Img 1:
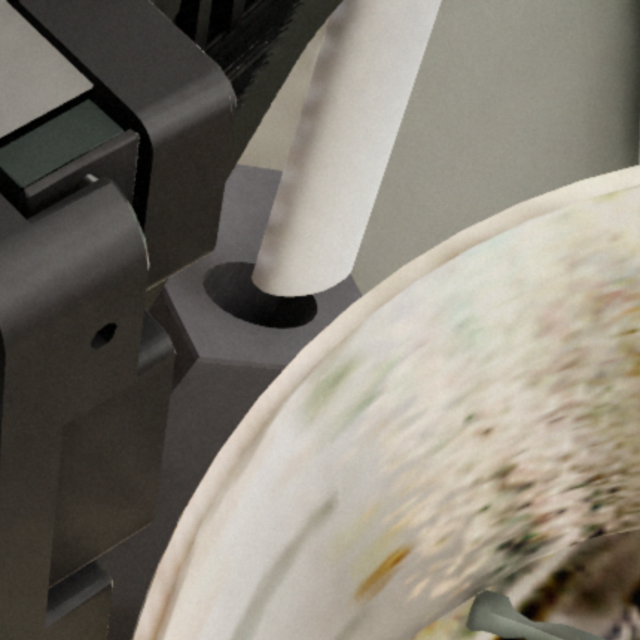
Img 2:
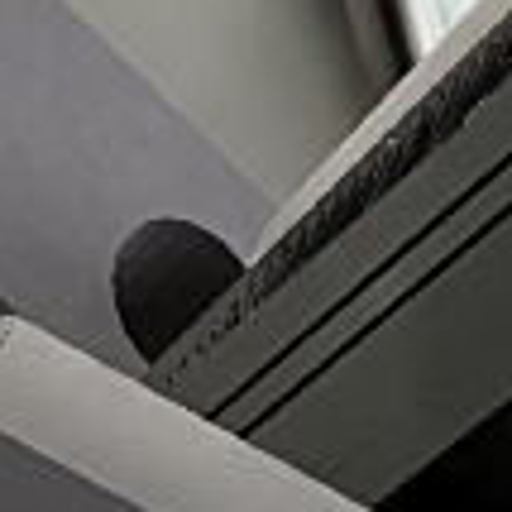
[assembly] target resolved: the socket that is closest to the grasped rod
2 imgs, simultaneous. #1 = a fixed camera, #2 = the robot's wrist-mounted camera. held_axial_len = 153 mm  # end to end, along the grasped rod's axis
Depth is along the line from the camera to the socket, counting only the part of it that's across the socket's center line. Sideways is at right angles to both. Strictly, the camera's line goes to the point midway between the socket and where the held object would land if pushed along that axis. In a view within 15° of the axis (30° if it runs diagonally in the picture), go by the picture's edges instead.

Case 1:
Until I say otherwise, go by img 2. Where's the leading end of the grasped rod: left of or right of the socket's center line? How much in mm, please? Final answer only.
3.2 mm right
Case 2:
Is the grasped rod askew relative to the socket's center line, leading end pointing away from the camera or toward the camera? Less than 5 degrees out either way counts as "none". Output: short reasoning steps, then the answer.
If it were straight, the grasped rod would be seen about 64° from end-on
It's seen about 44° from end-on
Its back end leans 64 - 44 = 20° toward the camera, so its leading end points away from the camera
Answer: away
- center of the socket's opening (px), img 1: [261, 295]
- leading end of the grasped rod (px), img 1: [300, 277]
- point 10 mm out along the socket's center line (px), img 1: [305, 237]
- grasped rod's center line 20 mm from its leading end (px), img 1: [339, 154]
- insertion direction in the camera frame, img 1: [-0.51, 0.64, 0.57]
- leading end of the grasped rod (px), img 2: [304, 268]
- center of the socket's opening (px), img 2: [190, 304]
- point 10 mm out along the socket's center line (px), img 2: [300, 190]
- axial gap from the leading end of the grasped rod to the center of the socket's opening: 6.6 mm
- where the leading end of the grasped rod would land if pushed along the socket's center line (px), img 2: [230, 343]
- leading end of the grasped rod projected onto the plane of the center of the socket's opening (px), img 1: [271, 315]
